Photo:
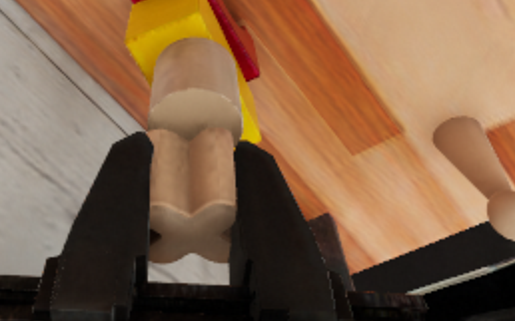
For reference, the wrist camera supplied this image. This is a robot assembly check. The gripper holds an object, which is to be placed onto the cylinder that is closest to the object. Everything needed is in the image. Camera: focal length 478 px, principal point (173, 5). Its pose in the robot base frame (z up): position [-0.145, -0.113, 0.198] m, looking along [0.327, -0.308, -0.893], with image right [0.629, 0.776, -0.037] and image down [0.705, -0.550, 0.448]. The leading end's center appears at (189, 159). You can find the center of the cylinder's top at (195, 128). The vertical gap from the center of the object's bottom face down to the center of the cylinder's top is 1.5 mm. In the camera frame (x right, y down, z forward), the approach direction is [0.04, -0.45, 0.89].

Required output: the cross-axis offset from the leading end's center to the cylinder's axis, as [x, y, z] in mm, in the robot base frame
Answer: [-7.4, 7.8, 0.0]
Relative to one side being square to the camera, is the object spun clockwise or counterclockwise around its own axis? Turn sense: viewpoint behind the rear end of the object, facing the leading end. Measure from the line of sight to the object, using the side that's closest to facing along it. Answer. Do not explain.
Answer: Counterclockwise
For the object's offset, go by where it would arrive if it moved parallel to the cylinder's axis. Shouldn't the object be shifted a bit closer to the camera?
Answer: Yes
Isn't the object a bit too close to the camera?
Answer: No
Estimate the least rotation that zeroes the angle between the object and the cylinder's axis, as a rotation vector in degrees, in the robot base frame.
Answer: [-2, -4, 0]
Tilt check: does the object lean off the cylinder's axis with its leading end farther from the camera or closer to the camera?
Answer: Closer
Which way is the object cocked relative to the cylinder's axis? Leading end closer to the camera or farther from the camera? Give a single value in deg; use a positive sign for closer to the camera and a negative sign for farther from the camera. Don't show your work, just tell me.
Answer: 5
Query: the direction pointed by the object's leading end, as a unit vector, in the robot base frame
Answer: [-0.07, 0.04, -1.00]
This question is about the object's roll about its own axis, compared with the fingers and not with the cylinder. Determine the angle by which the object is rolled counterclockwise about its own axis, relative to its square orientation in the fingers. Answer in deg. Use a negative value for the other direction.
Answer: 7
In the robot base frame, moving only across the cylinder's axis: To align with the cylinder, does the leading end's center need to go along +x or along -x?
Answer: -x
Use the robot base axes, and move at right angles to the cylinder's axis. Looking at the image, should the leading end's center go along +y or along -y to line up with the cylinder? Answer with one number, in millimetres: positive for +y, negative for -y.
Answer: 8
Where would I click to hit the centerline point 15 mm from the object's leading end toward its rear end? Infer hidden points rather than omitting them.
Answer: (190, 202)
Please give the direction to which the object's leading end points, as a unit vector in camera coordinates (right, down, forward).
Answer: [0.02, -0.52, 0.85]
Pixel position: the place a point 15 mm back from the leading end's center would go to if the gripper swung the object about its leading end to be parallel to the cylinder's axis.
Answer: (189, 199)
